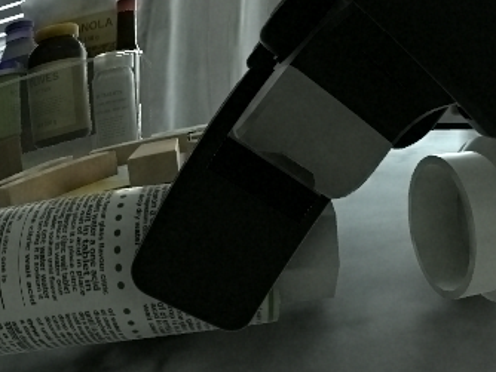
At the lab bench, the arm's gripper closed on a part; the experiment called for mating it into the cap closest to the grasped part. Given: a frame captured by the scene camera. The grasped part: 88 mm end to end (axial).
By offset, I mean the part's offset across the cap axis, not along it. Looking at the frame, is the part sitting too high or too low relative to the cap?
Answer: Too high
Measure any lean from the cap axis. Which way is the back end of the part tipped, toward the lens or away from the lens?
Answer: Toward the lens
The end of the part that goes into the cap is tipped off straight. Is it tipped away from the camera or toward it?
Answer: away
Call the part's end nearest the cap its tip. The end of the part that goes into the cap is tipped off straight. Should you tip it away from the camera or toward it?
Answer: toward
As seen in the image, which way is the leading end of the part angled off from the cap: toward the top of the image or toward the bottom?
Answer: bottom
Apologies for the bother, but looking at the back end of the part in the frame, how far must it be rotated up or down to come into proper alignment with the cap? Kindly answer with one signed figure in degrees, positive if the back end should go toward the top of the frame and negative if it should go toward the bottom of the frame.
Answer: -6°
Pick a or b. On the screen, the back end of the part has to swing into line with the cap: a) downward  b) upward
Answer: a
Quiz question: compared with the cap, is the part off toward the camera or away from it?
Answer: Away from it
